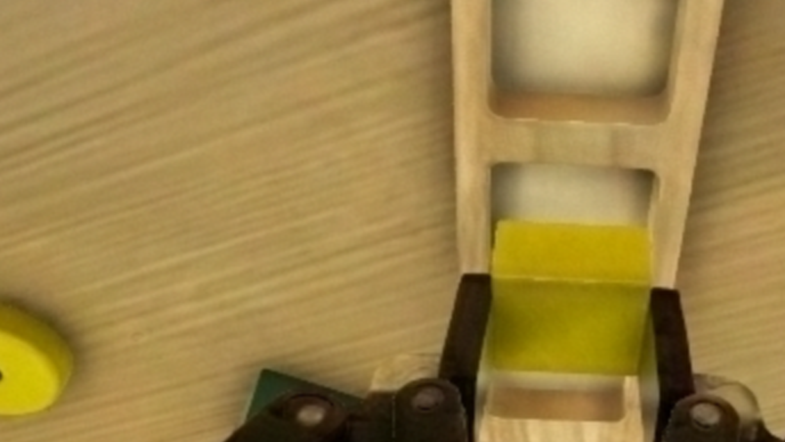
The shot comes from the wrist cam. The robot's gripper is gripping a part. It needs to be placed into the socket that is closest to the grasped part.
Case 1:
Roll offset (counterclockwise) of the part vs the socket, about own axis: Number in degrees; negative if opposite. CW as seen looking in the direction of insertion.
1

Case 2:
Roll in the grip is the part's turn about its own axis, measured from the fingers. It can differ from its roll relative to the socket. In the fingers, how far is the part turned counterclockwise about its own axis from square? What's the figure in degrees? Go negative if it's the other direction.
1

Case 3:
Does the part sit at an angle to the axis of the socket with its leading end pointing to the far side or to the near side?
near side

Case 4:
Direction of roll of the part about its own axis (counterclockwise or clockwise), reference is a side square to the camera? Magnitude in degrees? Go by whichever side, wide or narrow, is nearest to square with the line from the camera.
1° clockwise

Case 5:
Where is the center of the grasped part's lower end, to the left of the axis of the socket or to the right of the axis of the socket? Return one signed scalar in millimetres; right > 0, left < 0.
0

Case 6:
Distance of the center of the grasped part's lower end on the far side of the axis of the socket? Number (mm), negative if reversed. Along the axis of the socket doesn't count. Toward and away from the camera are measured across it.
-5
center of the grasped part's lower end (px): (570, 271)
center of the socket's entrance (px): (570, 232)
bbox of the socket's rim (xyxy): [486, 161, 662, 295]
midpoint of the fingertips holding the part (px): (568, 315)
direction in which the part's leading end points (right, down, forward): [0.02, -0.71, 0.70]
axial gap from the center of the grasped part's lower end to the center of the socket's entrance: 19 mm
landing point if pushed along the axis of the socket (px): (570, 215)
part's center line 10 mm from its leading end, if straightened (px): (570, 303)
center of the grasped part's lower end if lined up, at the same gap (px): (570, 288)
